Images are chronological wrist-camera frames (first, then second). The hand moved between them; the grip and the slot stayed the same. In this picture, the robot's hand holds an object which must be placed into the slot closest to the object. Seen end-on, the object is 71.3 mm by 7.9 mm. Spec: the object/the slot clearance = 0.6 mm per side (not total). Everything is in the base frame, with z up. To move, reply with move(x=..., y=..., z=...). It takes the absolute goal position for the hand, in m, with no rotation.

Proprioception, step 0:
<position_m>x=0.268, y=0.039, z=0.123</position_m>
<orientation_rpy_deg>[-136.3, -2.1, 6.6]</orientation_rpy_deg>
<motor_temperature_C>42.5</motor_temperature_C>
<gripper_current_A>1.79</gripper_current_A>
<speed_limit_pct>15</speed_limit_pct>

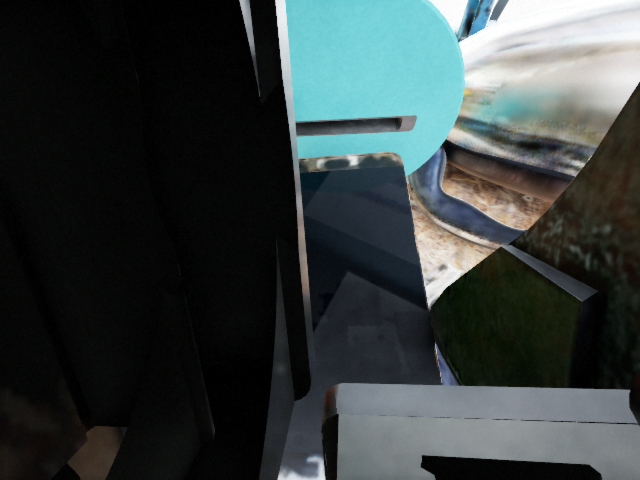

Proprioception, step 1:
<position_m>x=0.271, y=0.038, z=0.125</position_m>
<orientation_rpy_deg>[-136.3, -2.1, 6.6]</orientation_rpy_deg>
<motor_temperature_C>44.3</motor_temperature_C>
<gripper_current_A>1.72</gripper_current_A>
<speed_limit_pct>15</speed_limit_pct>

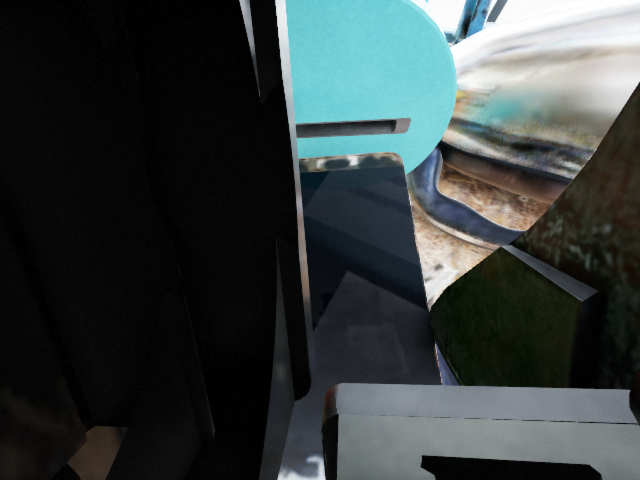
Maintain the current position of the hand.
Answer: move(x=0.271, y=0.038, z=0.125)
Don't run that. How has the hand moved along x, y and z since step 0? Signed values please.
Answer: x=0.003, y=-0.001, z=0.002
